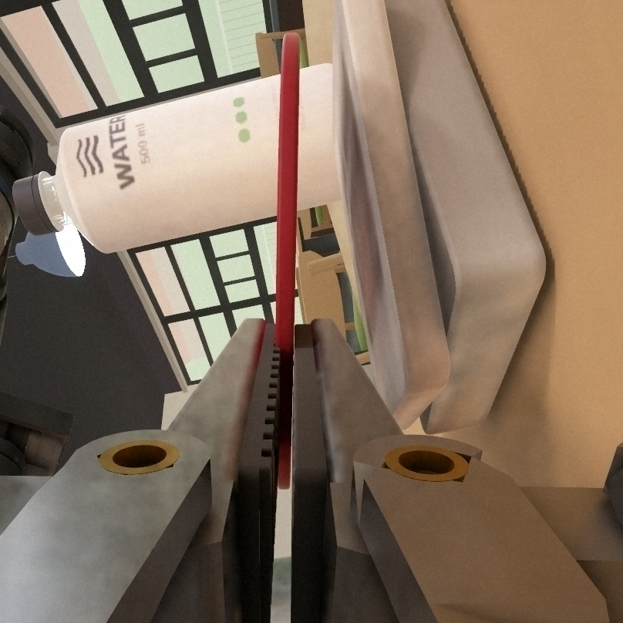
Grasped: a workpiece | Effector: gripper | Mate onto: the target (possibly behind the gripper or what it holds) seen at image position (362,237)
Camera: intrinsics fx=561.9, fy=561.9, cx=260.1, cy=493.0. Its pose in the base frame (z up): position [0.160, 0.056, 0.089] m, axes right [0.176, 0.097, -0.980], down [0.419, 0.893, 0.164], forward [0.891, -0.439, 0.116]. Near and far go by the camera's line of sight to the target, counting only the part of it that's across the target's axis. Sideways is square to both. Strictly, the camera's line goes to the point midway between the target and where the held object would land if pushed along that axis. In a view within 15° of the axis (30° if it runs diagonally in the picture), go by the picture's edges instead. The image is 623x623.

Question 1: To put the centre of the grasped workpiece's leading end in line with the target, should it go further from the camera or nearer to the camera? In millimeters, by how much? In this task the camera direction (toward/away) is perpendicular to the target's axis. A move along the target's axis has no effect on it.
further, 18 mm
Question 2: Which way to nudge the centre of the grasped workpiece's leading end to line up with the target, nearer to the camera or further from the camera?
further
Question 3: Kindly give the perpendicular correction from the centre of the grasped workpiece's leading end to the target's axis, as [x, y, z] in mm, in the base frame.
[6.2, -18.9, 0.0]
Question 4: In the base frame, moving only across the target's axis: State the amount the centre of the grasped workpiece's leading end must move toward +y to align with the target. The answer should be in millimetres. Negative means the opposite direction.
-19
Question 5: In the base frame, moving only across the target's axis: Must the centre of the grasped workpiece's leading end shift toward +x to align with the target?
yes
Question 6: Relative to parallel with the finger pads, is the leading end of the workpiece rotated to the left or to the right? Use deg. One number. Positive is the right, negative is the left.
89.9
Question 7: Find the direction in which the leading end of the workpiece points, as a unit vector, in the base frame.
[0.14, 0.14, -0.98]
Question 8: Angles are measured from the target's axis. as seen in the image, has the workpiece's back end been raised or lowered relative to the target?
it's been raised.
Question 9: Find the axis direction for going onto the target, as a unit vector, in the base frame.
[0.00, 0.00, -1.00]
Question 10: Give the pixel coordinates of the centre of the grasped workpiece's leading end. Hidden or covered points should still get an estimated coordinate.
[294, 290]
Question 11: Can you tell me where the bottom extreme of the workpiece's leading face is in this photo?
[289, 477]
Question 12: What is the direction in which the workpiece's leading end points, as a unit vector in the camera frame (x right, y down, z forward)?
[1.00, 0.02, -0.05]
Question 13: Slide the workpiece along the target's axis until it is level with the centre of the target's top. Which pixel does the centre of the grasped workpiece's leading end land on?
[376, 273]
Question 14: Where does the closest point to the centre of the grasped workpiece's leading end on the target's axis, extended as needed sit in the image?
[287, 254]
